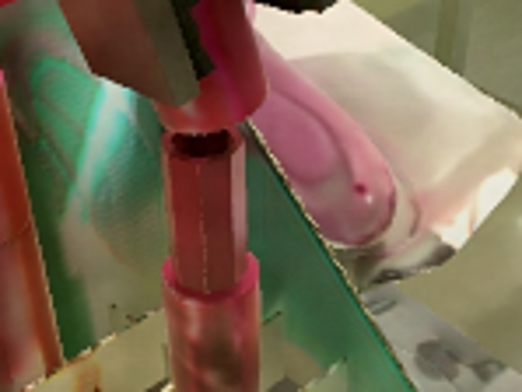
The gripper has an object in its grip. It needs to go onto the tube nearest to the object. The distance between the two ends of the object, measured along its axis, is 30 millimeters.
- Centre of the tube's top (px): (202, 139)
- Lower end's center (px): (214, 102)
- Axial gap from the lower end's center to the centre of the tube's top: 6.9 mm
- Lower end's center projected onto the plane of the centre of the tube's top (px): (216, 141)
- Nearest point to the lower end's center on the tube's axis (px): (200, 100)
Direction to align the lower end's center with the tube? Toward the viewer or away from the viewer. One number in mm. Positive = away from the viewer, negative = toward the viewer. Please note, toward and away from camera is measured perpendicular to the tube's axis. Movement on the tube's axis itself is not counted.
0.7
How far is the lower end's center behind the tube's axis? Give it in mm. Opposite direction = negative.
-0.7
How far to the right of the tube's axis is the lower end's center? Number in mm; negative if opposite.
2.2
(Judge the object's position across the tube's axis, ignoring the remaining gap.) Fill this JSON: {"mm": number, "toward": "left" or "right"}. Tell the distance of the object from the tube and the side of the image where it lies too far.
{"mm": 2.2, "toward": "right"}
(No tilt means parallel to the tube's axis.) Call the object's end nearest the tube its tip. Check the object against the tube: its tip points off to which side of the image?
Right
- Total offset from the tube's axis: 2.3 mm
